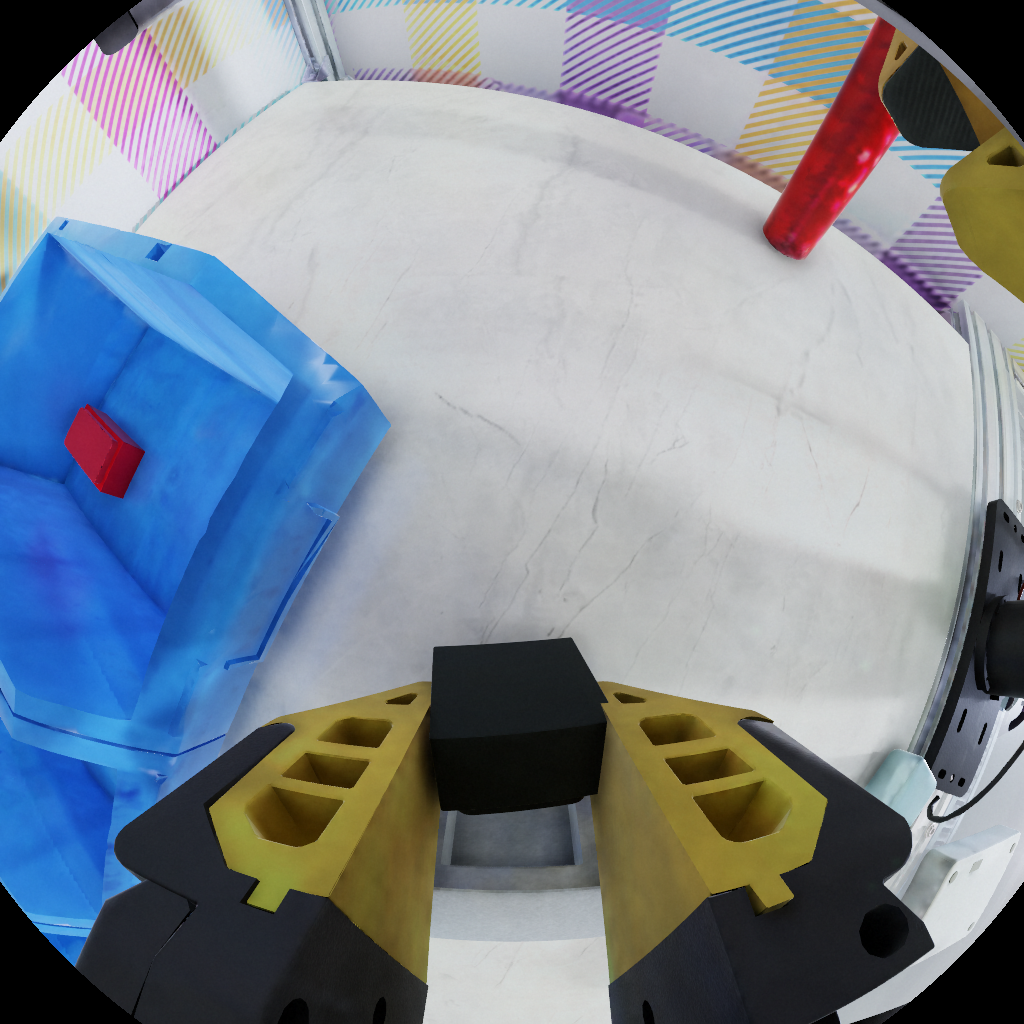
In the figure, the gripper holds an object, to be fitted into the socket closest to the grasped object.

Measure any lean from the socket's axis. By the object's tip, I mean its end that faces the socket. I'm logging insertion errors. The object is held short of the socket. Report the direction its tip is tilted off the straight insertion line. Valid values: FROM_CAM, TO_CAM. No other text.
TO_CAM
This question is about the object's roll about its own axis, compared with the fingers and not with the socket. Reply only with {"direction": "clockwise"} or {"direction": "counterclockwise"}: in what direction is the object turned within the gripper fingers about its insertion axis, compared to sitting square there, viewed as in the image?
{"direction": "counterclockwise"}
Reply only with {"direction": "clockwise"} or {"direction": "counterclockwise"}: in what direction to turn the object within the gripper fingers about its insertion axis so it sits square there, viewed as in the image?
{"direction": "clockwise"}
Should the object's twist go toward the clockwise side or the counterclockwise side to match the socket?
clockwise
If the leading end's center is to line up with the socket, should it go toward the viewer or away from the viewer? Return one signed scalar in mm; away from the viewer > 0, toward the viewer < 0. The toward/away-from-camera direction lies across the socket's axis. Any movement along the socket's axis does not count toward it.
2
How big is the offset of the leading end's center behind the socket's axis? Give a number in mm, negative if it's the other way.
-2
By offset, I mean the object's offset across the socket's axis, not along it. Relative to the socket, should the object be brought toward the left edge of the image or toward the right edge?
It should be brought toward the left edge.
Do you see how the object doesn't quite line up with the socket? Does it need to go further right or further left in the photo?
It needs to go further left.
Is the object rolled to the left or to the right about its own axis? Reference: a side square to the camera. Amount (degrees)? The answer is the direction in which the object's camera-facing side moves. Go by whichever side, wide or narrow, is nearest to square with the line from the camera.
Right, 7.8°
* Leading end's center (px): x=514, y=767
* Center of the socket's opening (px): x=512, y=814
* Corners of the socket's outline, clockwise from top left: x=454, y=768, x=570, y=767, x=583, y=864, x=440, y=864
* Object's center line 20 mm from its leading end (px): x=513, y=698
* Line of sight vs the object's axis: 44.6°
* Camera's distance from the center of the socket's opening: 12.0 cm
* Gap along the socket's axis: 21 mm
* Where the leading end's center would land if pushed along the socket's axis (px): x=514, y=820
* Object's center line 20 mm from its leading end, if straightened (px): x=513, y=701
